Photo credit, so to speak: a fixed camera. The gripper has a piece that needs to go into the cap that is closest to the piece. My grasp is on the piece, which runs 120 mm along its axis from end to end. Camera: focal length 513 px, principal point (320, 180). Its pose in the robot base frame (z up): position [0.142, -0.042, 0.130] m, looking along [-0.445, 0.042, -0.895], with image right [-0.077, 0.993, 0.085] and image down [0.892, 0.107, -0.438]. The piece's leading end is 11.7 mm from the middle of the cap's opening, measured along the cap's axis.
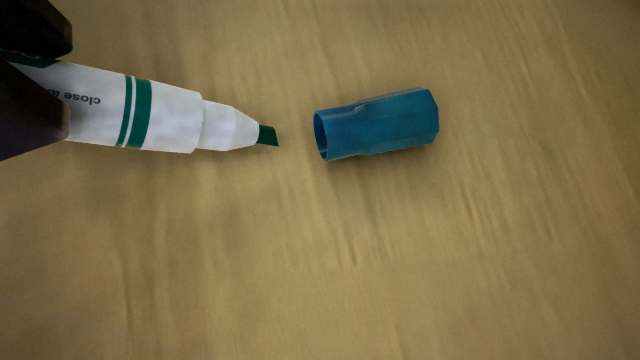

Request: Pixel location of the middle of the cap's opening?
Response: (320, 136)
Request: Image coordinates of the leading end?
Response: (278, 140)
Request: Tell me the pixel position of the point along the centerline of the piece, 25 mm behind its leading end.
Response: (190, 125)
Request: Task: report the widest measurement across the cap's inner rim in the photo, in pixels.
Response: 46 px
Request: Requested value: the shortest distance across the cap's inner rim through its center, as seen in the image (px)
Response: 10 px
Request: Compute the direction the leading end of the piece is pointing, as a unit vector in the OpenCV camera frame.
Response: [0.86, 0.11, 0.50]
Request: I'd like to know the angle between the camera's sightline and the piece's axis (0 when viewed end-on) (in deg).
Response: 65°
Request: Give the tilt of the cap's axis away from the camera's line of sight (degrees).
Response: 77°
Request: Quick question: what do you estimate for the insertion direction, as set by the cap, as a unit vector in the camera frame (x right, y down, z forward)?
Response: [0.95, -0.21, 0.21]
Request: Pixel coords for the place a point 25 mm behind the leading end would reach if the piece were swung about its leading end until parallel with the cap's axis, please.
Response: (188, 158)
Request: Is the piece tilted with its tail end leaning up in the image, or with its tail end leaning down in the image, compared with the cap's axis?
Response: up
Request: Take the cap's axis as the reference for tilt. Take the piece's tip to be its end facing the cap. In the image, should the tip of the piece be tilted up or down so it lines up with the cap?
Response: up
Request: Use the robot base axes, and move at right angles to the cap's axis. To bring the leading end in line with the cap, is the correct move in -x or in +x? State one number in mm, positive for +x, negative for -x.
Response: 1.4
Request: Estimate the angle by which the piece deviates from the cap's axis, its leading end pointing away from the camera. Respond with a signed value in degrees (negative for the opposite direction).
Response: 18
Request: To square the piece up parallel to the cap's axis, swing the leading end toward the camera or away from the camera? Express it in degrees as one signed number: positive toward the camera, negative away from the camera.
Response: 18
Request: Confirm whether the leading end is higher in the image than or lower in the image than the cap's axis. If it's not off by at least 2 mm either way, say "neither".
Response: neither
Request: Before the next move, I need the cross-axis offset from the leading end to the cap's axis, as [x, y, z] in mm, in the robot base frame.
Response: [1.4, 0.6, 0.4]
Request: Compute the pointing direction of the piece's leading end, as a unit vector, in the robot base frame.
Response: [-0.19, 0.88, -0.42]
